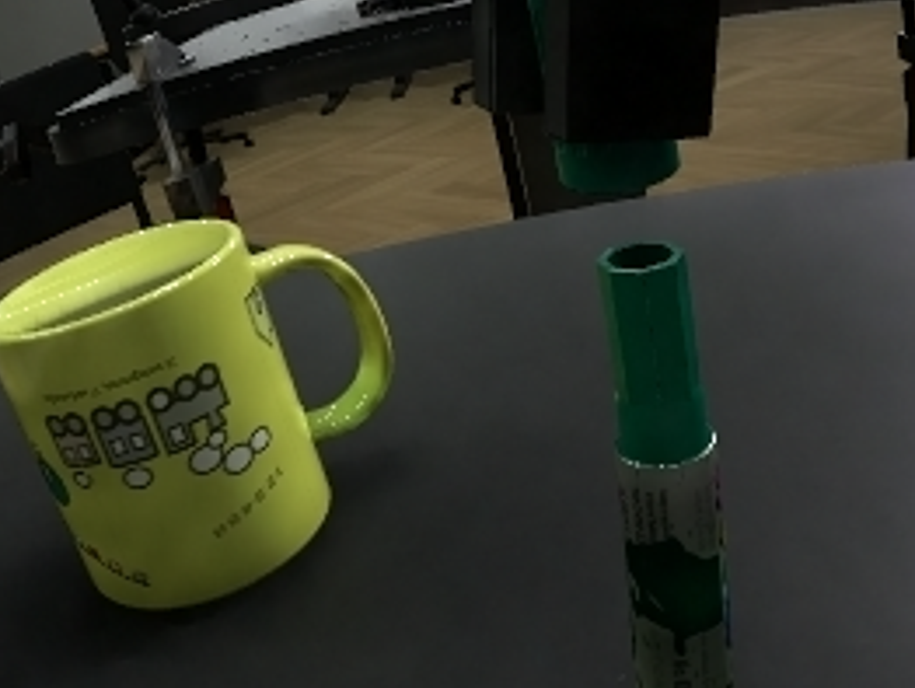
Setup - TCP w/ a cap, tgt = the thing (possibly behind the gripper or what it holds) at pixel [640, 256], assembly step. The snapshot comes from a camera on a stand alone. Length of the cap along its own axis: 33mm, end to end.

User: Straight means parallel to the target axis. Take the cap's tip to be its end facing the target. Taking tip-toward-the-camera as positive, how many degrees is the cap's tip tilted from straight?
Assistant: -5 degrees
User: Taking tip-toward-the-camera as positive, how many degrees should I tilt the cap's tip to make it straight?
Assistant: 5 degrees
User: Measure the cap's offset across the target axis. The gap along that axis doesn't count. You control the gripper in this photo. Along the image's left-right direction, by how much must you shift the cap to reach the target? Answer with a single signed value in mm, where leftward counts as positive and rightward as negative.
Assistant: -1.0 mm
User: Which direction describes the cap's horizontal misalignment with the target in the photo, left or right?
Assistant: Left
